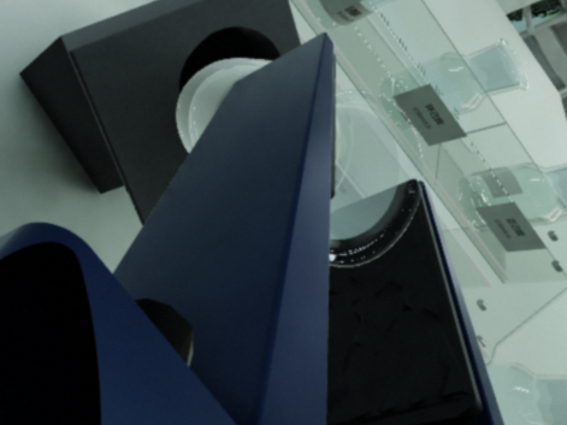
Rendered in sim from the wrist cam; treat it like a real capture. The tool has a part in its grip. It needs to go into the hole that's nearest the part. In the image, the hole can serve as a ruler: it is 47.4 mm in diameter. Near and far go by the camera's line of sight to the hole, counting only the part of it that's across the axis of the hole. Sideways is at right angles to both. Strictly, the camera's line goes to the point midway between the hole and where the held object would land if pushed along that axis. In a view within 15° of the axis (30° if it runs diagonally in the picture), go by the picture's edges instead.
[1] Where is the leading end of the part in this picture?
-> [231, 113]
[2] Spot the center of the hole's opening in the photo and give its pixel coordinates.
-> [235, 84]
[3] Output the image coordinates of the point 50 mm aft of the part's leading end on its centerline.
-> [279, 139]
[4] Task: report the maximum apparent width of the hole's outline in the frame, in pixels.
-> 118 px
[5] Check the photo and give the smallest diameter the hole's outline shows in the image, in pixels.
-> 102 px
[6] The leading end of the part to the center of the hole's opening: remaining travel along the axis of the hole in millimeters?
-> 5.7 mm
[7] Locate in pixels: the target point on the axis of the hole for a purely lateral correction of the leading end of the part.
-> [241, 87]
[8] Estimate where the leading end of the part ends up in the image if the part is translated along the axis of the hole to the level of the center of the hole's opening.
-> [225, 109]
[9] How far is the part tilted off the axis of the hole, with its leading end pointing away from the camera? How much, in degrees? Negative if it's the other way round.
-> +11
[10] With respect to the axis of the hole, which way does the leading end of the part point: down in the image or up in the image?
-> down
